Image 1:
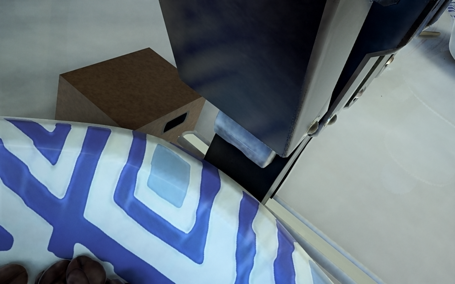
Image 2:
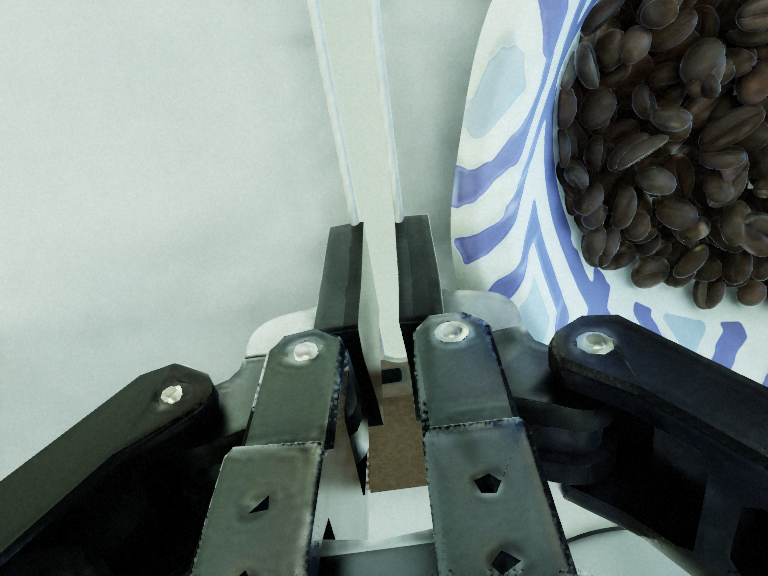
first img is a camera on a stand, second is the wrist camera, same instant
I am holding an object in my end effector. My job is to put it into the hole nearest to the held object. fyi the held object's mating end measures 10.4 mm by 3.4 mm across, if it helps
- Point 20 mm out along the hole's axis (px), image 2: (363, 310)
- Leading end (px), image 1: (183, 133)
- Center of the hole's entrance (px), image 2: (377, 377)
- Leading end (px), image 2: (399, 360)
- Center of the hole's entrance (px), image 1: (175, 122)
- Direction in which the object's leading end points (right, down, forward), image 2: [0.13, 0.82, 0.55]
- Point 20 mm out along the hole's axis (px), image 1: (217, 156)
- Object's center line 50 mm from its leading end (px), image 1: (302, 232)

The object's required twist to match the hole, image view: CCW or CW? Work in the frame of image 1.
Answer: CCW

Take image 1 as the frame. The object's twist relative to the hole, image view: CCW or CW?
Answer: CW

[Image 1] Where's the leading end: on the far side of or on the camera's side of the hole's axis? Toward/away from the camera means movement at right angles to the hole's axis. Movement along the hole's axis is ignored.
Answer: Camera's side

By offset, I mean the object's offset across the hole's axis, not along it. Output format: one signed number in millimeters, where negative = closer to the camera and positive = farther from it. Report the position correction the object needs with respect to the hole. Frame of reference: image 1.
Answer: 7.3
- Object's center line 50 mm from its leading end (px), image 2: (367, 156)
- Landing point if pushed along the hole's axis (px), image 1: (166, 120)

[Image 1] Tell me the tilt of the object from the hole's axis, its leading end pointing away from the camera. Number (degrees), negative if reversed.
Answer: 1
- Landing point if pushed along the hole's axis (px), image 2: (404, 385)
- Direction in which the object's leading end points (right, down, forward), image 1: [-0.75, -0.60, 0.27]
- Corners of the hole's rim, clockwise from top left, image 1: (166, 123), (188, 111), (184, 121), (162, 133)
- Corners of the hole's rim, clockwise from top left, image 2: (352, 374), (401, 367), (402, 381), (352, 388)

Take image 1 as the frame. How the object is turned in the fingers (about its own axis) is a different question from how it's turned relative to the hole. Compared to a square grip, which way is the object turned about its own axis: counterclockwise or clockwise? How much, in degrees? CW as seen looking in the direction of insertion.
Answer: Clockwise, 10 deg

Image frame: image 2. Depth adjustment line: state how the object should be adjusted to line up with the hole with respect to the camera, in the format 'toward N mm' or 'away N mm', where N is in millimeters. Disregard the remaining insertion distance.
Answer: away 4.5 mm

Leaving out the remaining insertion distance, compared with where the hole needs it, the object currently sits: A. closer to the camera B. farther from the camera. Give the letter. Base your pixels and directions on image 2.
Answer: A

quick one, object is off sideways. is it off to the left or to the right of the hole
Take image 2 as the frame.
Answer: to the right

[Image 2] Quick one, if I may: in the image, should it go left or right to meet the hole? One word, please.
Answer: left
